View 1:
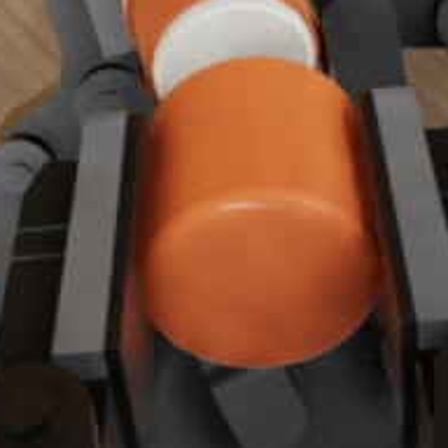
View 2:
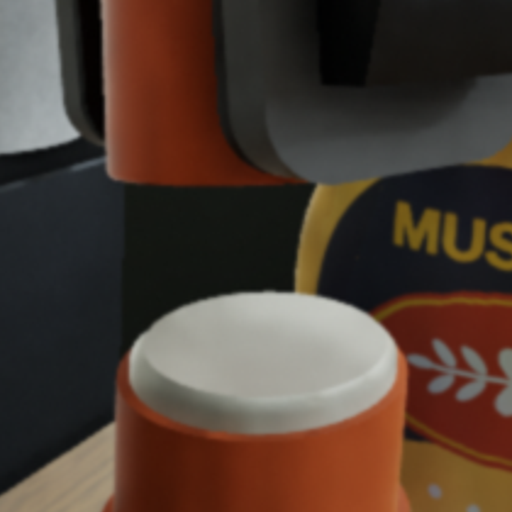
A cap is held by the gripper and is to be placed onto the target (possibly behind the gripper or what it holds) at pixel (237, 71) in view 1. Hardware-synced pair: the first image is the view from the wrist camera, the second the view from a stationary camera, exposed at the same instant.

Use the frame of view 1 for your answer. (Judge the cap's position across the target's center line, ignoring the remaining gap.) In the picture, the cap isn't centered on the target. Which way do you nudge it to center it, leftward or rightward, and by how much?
Rightward, 1 mm
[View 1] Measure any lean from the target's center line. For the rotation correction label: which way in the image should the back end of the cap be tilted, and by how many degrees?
Right, 10°
